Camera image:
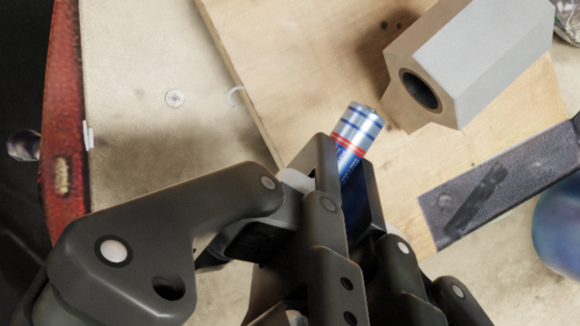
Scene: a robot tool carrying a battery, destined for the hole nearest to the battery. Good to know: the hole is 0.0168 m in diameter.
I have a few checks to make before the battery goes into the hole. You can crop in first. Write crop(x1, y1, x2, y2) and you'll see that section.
crop(310, 40, 480, 210)
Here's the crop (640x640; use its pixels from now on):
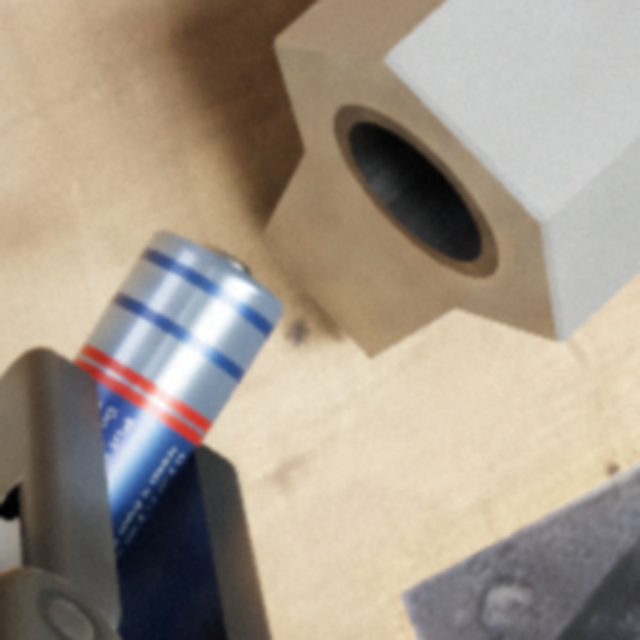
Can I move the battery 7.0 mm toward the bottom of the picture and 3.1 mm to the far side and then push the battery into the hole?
Not yet. Tilt the battery's tail end 15° toward the top of the picture and 8° to the near side, pivoting on its leading end. Then make that move, and guide it straight in.
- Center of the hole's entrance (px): [414, 192]
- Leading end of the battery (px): [229, 256]
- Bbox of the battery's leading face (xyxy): [165, 215, 293, 297]
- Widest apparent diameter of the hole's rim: 182 px
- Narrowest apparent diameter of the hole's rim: 65 px
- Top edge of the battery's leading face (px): [165, 216]
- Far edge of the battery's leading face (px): [221, 262]
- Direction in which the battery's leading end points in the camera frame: [0.53, -0.84, -0.05]
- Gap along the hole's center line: 17.7 mm
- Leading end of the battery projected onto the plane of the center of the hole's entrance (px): [371, 128]
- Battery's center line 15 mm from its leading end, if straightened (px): [106, 367]
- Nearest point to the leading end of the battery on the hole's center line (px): [274, 319]
